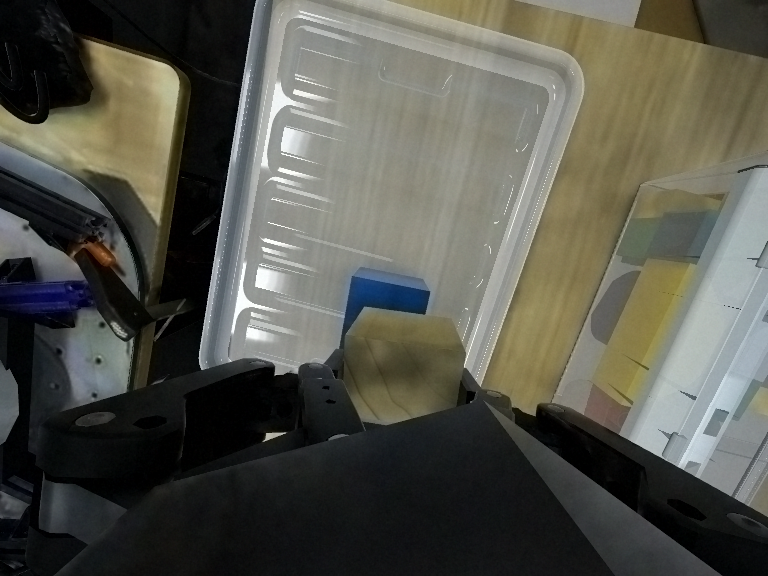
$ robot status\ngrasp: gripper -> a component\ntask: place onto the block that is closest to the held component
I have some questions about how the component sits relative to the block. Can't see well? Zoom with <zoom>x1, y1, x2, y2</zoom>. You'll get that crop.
<zoom>290, 230, 490, 430</zoom>
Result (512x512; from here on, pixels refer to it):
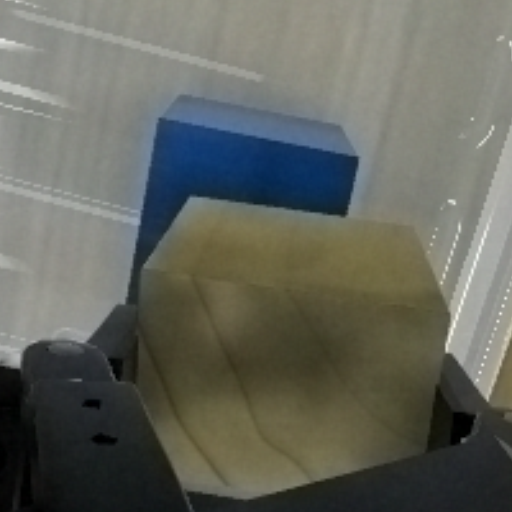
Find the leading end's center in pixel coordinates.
(287, 319)
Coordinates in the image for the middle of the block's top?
(239, 234)
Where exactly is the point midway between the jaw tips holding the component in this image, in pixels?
(277, 375)
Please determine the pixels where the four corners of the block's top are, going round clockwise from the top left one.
(157, 116), (361, 156), (318, 347), (123, 309)
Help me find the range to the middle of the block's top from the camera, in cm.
20.9 cm
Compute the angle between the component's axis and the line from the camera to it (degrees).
22.4 degrees
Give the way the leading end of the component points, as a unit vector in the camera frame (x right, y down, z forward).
[0.10, -0.18, 0.98]
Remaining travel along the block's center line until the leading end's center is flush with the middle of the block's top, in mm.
26 mm
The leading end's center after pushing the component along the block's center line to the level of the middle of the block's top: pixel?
(284, 279)
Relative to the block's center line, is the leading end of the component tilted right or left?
Right
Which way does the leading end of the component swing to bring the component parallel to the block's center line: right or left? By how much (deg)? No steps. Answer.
Left, 4.0 degrees
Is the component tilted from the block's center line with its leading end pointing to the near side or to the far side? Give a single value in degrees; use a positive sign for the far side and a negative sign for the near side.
0.5
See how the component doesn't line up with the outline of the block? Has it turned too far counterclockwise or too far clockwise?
counterclockwise
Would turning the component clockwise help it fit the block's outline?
Yes.
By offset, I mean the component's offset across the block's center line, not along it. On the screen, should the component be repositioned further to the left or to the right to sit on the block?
It should be repositioned further to the left.
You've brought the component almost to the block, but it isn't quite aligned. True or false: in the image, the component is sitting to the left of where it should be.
False
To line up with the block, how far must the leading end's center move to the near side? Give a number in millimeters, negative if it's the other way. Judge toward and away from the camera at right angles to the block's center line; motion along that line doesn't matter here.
12
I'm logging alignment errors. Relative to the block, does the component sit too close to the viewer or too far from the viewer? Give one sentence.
It sits too far from the viewer.
